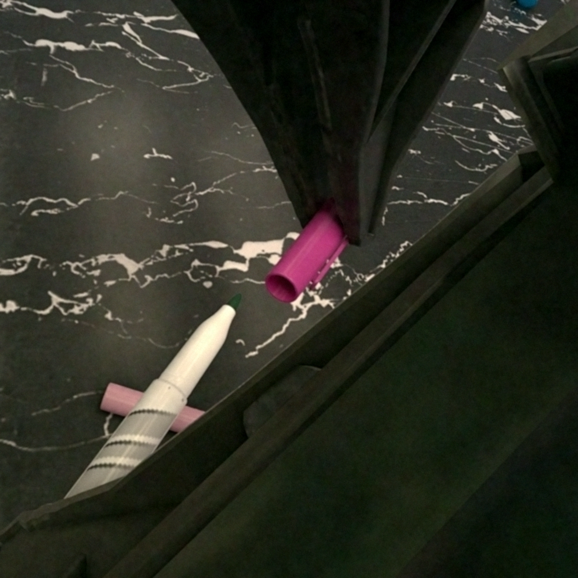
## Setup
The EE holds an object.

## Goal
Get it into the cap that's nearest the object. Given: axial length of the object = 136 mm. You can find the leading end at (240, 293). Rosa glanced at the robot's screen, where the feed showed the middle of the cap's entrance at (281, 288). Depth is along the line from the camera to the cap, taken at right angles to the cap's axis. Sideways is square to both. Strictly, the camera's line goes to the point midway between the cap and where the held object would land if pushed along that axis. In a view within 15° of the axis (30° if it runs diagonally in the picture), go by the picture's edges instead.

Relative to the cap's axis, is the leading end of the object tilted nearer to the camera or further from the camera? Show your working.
If it were straight, the object would be seen about 54° from end-on
It's seen about 56° from end-on
Its back end leans 56 - 54 = 2° further from the camera, so its leading end points nearer to the camera
So: Nearer
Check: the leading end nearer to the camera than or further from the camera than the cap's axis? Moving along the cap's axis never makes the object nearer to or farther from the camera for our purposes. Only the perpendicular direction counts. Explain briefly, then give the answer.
Leading end at (240, 293), cap at (281, 288)
Gap along the axis ≈ 4.6 mm
Pushed straight in, it lands at (249, 283)
Its miss has a component of 16.9 px further from the camera
Scale that way ≈ 2.16 px/mm
Offset = 16.9 / 2.16 = 7.8 mm
So: Further
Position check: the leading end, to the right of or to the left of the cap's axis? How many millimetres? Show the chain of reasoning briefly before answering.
Leading end at (240, 293), cap at (281, 288)
Gap along the axis ≈ 4.6 mm
Pushed straight in, it lands at (249, 283)
Its miss has a component of 27.6 px to the left
Scale that way ≈ 3.49 px/mm
Offset = 27.6 / 3.49 = 7.9 mm
So: Left, 7.9 mm
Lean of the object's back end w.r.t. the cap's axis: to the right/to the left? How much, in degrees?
Right, 4°
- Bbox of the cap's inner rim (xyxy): [266, 275, 295, 300]
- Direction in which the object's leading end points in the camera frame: [0.43, -0.67, 0.60]
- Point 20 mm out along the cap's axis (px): (244, 335)
